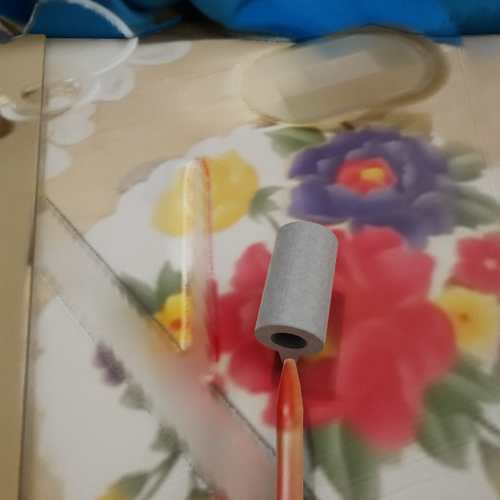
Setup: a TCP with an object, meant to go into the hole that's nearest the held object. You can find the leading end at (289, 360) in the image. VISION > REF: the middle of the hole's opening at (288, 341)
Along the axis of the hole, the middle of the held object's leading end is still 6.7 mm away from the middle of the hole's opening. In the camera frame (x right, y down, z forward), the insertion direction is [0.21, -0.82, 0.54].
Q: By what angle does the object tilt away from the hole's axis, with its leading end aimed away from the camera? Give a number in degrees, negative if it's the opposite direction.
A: +2
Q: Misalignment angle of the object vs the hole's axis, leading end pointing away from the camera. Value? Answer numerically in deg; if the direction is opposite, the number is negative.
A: +2
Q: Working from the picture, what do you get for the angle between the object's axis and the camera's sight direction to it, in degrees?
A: 69°
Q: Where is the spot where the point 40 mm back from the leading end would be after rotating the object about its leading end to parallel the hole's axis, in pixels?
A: (271, 464)
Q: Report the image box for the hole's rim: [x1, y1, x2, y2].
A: [270, 332, 307, 348]
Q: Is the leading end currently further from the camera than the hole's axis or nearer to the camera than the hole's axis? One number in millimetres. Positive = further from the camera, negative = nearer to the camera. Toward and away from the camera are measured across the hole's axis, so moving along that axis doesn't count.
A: +4.1
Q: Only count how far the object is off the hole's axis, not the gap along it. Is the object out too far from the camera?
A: Yes
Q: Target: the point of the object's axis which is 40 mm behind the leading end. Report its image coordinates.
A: (289, 466)
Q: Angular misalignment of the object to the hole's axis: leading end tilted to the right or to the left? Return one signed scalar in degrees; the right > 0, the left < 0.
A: -9
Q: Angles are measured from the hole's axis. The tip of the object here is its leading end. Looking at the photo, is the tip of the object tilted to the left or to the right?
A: To the left.
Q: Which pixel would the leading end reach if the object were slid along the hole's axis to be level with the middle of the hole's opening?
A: (292, 345)
